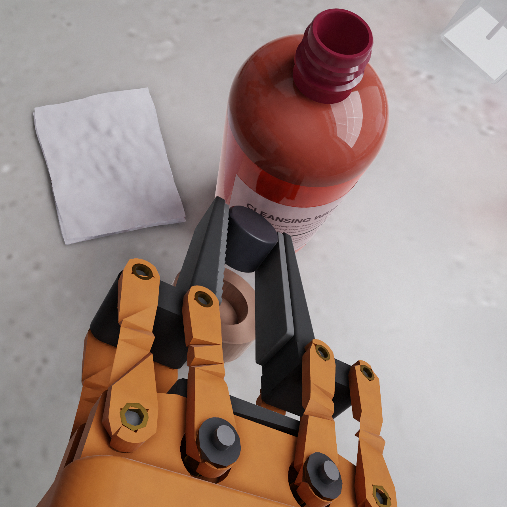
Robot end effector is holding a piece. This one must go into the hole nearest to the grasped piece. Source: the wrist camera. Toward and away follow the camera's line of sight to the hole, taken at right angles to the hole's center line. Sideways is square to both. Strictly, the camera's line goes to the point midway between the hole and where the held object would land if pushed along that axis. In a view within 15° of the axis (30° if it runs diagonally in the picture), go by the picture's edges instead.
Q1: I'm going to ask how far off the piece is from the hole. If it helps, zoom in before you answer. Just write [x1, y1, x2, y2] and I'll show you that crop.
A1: [160, 180, 310, 330]
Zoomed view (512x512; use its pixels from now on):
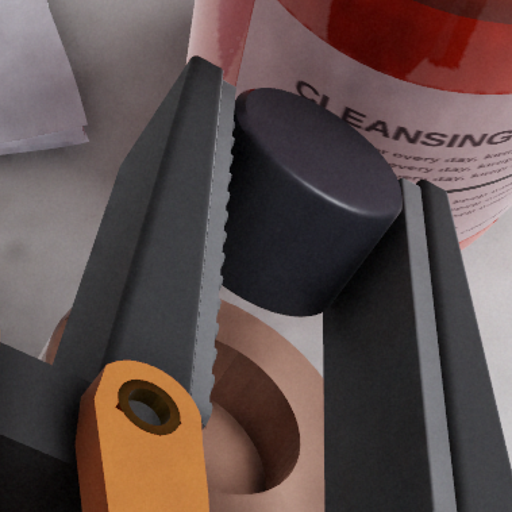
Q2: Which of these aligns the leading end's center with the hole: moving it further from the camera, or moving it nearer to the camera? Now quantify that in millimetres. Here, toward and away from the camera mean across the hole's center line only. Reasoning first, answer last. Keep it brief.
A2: Leading end at [251, 250], hole at [210, 409]
Gap along the axis ≈ 26.1 mm
Pushed straight in, it lands at [169, 372]
Its miss has a component of 7.0 px further from the camera
Scale that way ≈ 4.54 px/mm
Offset = 7.0 / 4.54 = 1.5 mm
So: nearer, 1.5 mm
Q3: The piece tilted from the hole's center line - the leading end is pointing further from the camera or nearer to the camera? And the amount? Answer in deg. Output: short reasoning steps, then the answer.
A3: Leading end at [251, 250]
10 mm back along its center line: [290, 196]
If it were straight, that would be at [286, 199]
The difference has a component of 5.5 px further from the camera
At about 4.03 px/mm, that's 5.5 / 4.03 = 1.4 mm
Its back end leans asin(1.4 / 10) = 8° that way, so its leading end points nearer to the camera
So: nearer, 8°
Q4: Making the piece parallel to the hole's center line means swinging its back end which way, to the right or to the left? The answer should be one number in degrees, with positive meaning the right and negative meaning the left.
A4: -1
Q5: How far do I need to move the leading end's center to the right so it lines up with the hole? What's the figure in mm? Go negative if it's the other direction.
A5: 7.9
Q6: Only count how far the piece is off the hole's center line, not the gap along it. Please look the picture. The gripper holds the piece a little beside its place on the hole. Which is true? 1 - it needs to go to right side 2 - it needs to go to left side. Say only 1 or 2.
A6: 1
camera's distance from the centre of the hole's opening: 20.7 cm
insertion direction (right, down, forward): [-0.48, 0.68, 0.55]
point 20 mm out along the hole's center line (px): [274, 319]
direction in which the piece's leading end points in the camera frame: [-0.54, 0.73, 0.43]
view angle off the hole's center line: 49°
